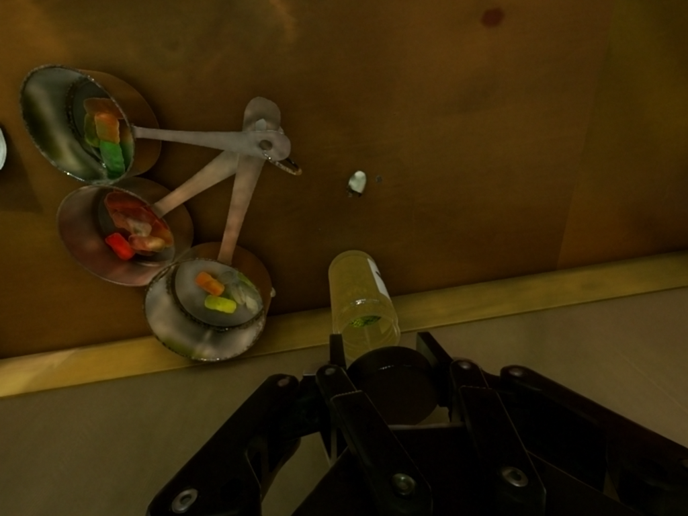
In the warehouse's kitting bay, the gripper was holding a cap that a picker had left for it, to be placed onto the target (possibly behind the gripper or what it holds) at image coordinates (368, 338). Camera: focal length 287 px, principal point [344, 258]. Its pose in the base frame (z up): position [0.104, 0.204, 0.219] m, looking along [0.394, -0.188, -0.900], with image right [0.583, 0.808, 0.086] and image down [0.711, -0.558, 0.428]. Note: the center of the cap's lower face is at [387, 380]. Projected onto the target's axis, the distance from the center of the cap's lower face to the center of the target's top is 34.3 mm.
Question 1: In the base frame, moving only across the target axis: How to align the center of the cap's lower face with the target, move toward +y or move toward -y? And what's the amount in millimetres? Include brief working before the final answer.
Move to the right ≈ -4.2 mm, along [0.38, 0.93, 0.00]
Move further from the camera ≈ 2.9 mm, along [0.93, -0.38, 0.00]
y: -4.2 × 0.93 + 2.9 × -0.38 = -5.0 mm
Final answer: -y, 5.0 mm
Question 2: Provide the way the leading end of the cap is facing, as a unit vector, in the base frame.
[-0.01, 0.00, -1.00]
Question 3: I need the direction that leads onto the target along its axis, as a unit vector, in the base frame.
[0.00, 0.00, -1.00]
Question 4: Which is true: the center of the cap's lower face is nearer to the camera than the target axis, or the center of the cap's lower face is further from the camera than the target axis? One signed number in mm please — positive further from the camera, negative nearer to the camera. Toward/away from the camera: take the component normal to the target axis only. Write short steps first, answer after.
Leading end at [387, 380], target at [368, 338]
Gap along the axis ≈ 34.3 mm
Pushed straight on, it lands at [374, 333]
Its miss has a component of 3.8 px nearer to the camera
Scale that way ≈ 1.3 px/mm
Offset = 3.8 / 1.3 = 2.9 mm
Final answer: -2.9
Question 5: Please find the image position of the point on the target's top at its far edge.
[374, 361]
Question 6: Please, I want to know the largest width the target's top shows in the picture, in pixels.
64 px
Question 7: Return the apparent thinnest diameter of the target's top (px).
49 px
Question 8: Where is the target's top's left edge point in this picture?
[337, 346]
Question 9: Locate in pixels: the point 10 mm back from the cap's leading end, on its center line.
[392, 398]
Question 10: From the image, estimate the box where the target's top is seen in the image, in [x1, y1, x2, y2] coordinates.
[336, 312, 400, 362]
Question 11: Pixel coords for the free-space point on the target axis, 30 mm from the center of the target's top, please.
[378, 379]
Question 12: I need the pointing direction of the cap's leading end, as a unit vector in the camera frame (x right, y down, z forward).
[-0.09, -0.43, 0.90]
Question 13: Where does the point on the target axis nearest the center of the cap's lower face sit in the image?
[380, 386]
